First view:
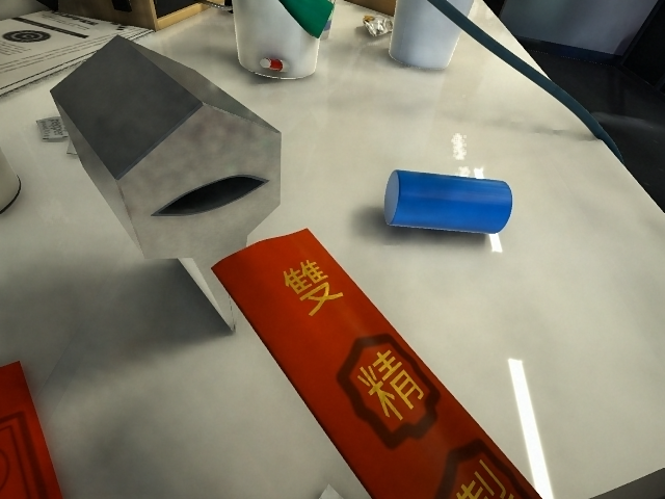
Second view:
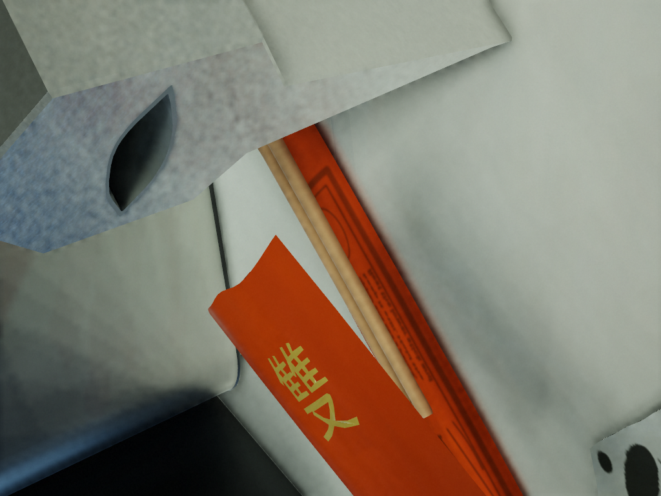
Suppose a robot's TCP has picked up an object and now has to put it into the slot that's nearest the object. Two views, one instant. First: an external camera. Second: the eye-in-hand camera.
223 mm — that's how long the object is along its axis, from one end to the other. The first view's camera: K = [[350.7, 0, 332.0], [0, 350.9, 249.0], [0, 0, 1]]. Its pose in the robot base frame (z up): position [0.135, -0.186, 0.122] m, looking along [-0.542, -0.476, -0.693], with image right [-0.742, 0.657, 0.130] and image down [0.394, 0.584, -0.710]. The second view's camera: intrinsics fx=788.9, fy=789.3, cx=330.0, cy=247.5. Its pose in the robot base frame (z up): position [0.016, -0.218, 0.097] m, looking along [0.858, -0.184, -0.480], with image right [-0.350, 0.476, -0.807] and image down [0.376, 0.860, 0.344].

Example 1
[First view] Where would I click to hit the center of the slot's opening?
(216, 195)
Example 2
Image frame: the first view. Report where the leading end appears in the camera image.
(261, 244)
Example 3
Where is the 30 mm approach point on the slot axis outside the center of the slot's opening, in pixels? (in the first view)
(285, 266)
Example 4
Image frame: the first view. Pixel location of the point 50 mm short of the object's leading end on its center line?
(405, 426)
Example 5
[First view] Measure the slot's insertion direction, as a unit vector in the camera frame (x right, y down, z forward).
[-0.66, -0.58, 0.48]
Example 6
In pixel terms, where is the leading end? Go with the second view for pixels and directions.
(234, 275)
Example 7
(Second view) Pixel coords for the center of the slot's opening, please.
(139, 160)
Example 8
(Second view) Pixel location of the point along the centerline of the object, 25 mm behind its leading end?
(367, 441)
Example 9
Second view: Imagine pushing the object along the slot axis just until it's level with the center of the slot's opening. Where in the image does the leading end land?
(167, 146)
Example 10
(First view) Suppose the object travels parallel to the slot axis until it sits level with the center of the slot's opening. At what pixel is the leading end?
(222, 204)
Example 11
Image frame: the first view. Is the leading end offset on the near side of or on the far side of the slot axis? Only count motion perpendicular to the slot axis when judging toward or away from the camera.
far side
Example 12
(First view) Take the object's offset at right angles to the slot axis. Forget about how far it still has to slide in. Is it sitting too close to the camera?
No
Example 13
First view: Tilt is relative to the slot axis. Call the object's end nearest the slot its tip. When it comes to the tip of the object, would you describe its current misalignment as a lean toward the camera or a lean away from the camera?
Toward
